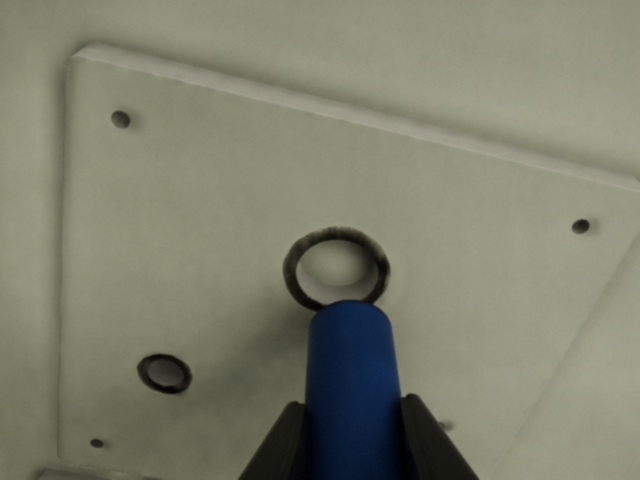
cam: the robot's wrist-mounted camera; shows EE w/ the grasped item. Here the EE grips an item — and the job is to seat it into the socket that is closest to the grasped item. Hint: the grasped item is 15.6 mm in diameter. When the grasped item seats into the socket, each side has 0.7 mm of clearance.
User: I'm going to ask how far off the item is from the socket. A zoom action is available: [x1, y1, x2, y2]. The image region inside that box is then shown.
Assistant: [170, 130, 520, 480]
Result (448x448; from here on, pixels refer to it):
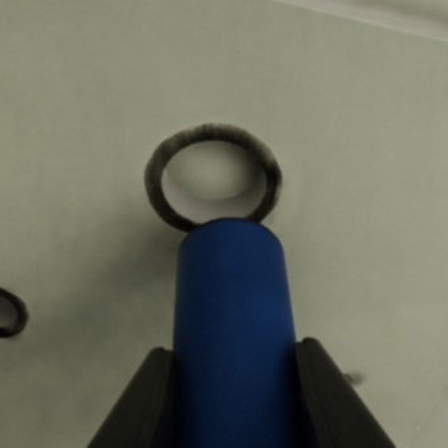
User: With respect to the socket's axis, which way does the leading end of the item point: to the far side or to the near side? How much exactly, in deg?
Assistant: Far side, 1°
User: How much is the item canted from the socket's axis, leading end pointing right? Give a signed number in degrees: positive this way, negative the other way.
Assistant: -1
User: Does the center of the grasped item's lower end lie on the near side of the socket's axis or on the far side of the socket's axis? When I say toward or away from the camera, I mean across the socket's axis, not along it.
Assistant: Far side
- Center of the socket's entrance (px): (213, 185)
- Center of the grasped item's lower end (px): (230, 258)
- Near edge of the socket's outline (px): (212, 140)
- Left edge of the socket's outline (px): (160, 186)
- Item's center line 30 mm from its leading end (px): (238, 428)
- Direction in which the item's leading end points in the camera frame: [0.01, -0.51, 0.86]
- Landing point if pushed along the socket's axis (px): (228, 193)
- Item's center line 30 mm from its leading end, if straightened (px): (235, 431)
